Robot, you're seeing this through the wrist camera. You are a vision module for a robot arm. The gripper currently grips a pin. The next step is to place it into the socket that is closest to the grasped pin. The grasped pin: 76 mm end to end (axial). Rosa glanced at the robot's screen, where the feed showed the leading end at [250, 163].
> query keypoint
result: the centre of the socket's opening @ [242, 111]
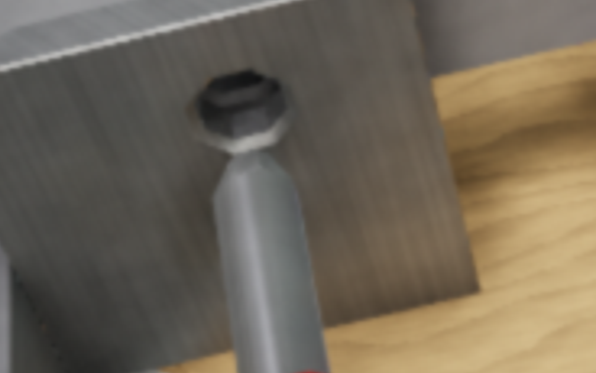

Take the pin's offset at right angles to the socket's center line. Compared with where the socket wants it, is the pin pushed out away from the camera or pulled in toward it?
Pulled in

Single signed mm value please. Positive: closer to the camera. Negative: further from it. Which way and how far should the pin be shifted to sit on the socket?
-1.7

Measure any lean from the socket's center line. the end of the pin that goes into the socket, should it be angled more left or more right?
right

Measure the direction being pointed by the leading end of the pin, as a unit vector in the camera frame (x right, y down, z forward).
[-0.16, -0.71, 0.68]

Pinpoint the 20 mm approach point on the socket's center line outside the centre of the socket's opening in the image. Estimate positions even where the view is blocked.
[259, 252]

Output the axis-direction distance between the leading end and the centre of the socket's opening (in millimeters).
9.5 mm

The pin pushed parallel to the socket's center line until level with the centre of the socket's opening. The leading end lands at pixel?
[242, 98]

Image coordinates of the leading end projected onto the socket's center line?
[250, 175]
